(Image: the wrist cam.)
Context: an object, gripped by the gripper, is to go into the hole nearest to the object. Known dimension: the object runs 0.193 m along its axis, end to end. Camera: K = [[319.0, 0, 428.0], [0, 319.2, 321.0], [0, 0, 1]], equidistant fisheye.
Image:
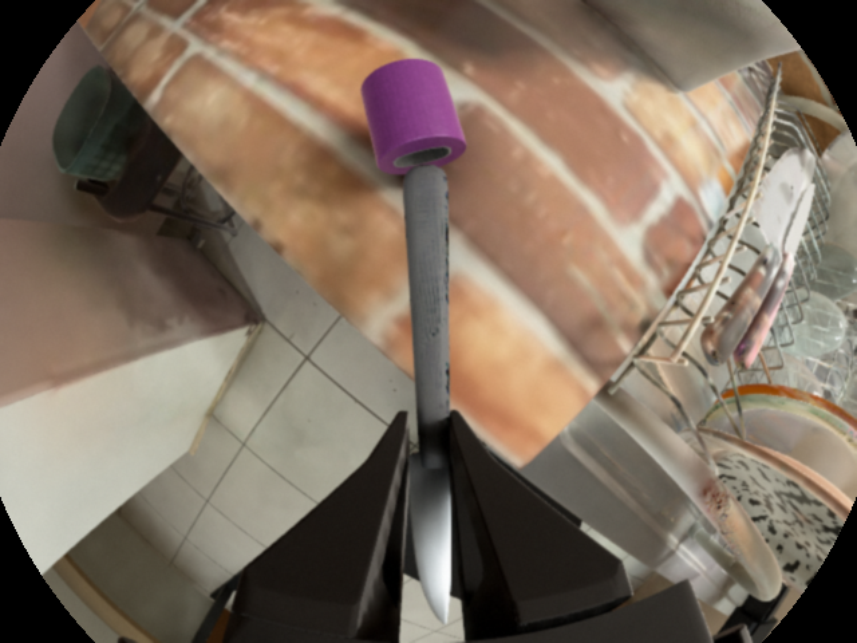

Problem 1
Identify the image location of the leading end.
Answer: (424, 167)
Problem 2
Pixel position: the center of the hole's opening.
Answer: (422, 157)
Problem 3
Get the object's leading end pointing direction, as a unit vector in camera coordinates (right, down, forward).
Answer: [-0.03, -1.00, 0.00]
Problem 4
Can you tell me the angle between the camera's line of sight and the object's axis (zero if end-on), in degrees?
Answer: 62
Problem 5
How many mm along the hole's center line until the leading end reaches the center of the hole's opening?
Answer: 4 mm
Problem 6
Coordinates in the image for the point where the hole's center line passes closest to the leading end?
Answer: (425, 167)
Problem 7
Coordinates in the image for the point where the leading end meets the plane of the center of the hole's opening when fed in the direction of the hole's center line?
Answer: (422, 156)
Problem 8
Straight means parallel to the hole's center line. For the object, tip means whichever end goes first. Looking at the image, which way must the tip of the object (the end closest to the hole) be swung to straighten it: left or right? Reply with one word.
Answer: left
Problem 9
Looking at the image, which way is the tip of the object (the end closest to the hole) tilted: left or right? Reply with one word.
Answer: right
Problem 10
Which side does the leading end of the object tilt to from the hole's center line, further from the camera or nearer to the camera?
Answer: further
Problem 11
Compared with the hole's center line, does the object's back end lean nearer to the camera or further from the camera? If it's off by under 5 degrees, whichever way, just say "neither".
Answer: nearer
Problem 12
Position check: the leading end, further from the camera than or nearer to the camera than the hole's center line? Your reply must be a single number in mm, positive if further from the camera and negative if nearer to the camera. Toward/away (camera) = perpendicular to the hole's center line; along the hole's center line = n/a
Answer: 0
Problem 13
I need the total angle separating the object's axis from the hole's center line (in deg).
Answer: 14
